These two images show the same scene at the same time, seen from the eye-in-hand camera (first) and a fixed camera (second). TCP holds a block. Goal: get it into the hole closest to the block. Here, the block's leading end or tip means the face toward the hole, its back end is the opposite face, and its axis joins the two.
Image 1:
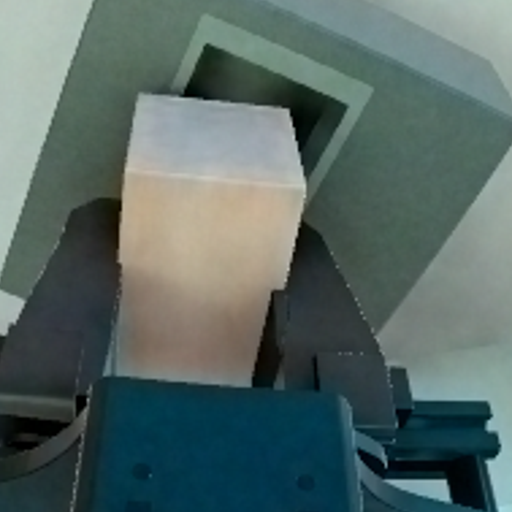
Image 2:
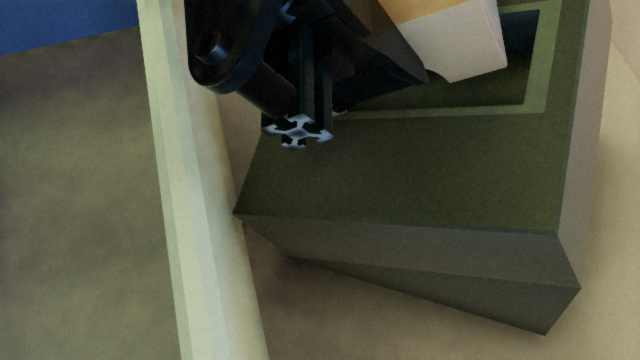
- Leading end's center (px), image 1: [196, 229]
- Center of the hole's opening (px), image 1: [216, 197]
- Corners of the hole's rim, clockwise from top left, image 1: [205, 42], [350, 105], [224, 322], [103, 273]
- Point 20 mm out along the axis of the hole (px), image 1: [205, 254]
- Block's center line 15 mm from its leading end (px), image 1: [196, 273]
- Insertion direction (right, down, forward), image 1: [0.16, -0.49, 0.86]
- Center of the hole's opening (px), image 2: [420, 64]
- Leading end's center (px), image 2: [394, 55]
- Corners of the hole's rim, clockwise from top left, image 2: [340, 33], [540, 8], [523, 104], [314, 113]
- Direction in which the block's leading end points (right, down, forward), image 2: [0.46, 0.37, 0.81]
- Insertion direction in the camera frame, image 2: [0.47, 0.47, 0.75]
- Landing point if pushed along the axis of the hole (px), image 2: [398, 62]
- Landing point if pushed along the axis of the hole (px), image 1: [198, 220]
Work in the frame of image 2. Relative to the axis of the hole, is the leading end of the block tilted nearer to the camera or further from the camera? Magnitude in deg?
Further, 7 degrees
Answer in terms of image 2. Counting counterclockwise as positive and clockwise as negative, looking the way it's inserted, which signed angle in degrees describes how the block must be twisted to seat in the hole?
-16°
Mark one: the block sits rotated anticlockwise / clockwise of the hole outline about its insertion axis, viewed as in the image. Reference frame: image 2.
anticlockwise
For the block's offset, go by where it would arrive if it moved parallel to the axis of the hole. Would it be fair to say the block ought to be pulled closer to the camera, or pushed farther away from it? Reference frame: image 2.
pulled
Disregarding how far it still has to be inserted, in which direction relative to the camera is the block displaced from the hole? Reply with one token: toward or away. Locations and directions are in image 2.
away
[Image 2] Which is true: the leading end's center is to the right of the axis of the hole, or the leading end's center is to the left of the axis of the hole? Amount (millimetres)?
Left, 5.0 mm
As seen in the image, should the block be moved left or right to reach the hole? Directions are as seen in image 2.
Right
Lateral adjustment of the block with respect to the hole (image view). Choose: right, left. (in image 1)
Right
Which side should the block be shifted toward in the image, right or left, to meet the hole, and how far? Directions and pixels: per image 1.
Right, 2.7 mm
